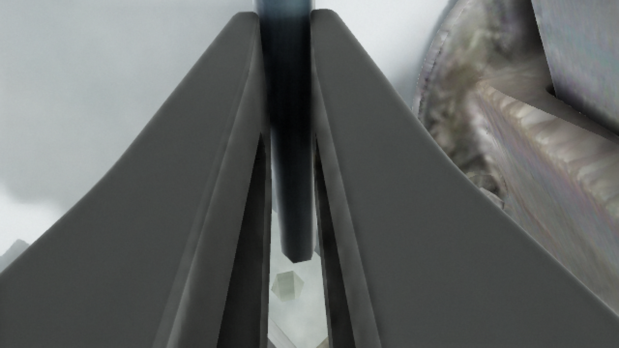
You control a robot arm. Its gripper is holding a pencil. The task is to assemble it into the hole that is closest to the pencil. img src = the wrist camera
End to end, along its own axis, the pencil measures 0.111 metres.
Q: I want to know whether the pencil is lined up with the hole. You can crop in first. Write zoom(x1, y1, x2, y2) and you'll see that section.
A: zoom(200, 148, 400, 348)
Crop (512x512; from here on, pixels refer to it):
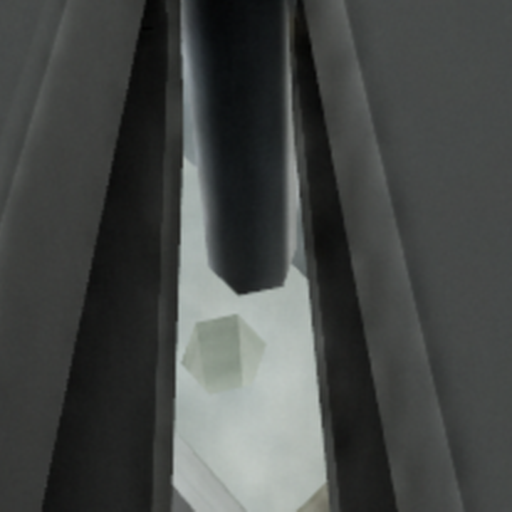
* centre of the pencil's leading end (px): (252, 259)
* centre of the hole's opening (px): (223, 353)
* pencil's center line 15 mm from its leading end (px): (246, 153)
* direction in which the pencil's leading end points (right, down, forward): [0.01, 0.66, 0.75]
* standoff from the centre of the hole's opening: 0.021 m
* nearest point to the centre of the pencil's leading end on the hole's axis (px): (214, 266)
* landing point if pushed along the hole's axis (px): (255, 346)
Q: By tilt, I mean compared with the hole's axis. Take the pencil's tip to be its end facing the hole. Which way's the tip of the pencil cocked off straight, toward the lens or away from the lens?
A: Toward
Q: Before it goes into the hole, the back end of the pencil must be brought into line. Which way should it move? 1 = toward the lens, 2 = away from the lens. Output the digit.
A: 1
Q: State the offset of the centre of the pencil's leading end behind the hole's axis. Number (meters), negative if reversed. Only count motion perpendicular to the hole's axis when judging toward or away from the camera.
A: 0.000
